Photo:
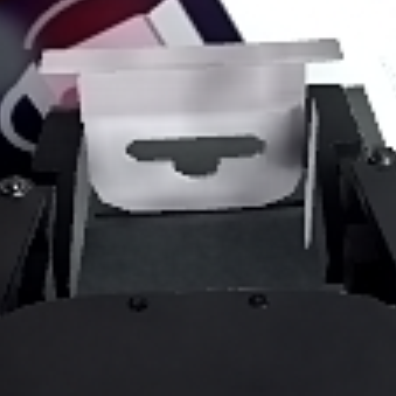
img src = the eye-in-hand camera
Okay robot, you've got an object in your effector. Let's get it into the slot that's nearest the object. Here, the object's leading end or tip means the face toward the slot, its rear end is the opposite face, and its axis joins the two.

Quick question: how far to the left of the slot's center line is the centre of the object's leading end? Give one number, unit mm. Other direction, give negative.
0.7

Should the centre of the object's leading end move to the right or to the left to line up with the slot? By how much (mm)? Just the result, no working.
right, 0.7 mm

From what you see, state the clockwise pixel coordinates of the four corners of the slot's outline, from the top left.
(95, 212), (307, 199), (308, 206), (94, 219)

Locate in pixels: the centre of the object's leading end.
(197, 207)

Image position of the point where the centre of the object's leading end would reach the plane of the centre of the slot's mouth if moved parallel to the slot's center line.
(197, 209)

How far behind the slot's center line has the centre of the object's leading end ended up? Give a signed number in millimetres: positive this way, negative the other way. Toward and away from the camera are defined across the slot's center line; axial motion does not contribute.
0.4

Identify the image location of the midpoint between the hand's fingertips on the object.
(194, 140)

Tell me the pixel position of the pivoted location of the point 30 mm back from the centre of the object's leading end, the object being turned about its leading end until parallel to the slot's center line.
(189, 73)

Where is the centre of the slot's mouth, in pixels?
(201, 210)

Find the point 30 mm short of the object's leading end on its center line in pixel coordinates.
(192, 70)

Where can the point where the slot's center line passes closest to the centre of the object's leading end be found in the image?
(201, 208)

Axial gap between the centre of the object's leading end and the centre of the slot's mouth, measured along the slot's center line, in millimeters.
0.6 mm
